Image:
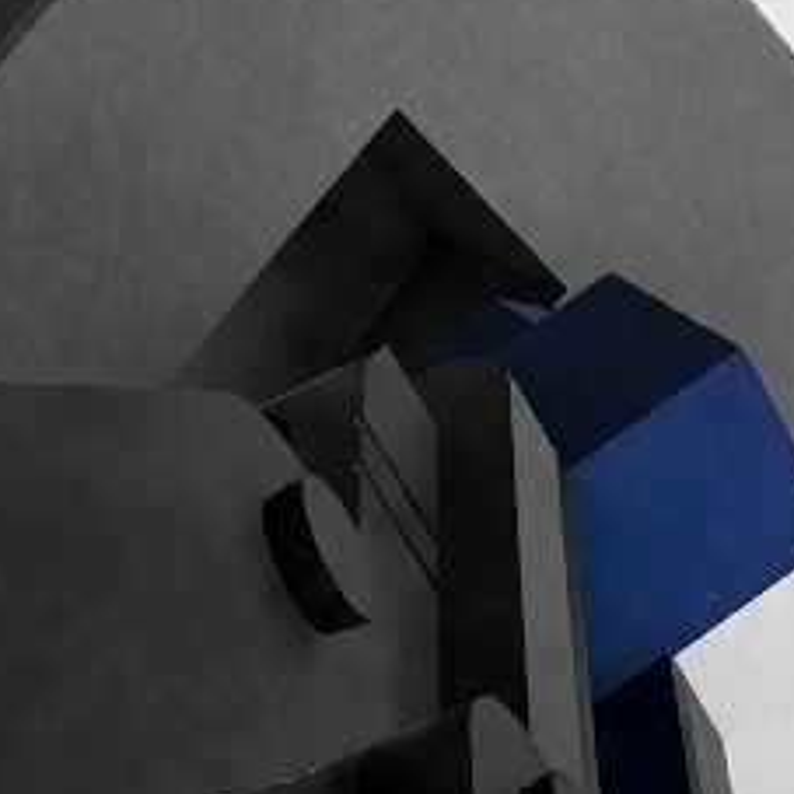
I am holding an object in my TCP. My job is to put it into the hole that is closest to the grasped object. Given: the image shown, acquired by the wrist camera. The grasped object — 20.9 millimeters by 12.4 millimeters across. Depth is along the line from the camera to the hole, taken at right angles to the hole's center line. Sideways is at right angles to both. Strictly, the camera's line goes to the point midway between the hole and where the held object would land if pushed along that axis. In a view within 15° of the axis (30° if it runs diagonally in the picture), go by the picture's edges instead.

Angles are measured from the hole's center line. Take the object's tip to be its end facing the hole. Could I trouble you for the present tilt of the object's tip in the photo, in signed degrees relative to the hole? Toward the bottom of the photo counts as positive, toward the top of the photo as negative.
-5°
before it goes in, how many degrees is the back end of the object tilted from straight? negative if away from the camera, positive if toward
+7°
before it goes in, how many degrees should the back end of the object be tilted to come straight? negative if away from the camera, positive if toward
-7°
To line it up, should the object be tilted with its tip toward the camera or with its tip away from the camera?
Tilt it 7° with its tip toward the camera.
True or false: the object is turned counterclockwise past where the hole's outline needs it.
False
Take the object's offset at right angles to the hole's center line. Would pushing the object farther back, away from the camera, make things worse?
Yes
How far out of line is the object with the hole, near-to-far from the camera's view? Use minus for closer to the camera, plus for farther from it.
+5.4 mm
